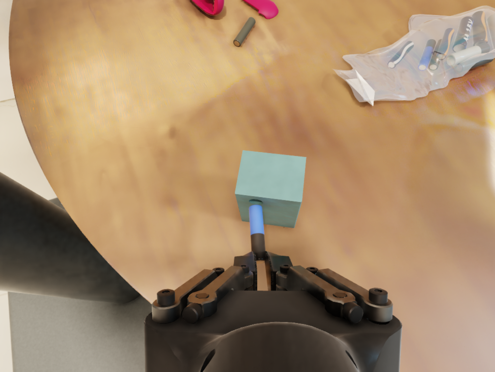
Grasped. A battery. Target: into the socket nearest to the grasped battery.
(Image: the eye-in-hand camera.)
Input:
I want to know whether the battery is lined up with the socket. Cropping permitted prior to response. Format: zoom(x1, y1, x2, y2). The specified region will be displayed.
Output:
zoom(200, 170, 300, 270)
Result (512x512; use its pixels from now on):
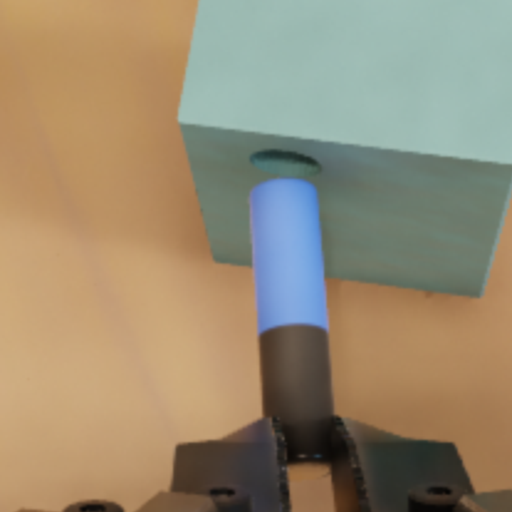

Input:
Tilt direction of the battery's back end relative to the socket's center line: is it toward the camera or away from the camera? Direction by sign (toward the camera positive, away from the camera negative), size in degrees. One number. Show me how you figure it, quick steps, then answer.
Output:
If it were straight, the battery would be seen about 71° from end-on
It's seen about 64° from end-on
Its back end leans 71 - 64 = 7° toward the camera, so its leading end points away from the camera
=> +7

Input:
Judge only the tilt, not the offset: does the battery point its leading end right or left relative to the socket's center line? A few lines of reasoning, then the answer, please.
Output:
Leading end at (282, 185)
30 mm back along its center line: (296, 373)
If it were straight, that would be at (252, 378)
The difference has a component of 42.0 px right
At about 6.91 px/mm, that's 42.0 / 6.91 = 6.1 mm
Its back end leans asin(6.1 / 30) = 12° that way, so its leading end points left
=> Left

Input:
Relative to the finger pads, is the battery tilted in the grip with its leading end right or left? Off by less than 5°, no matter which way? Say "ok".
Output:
ok
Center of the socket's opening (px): (285, 163)
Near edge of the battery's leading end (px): (283, 170)
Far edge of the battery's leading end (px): (280, 200)
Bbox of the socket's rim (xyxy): [249, 149, 322, 177]
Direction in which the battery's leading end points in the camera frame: [-0.05, -0.87, 0.49]
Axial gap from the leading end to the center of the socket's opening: 3.5 mm
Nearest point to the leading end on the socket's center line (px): (282, 185)
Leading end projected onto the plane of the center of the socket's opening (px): (285, 164)
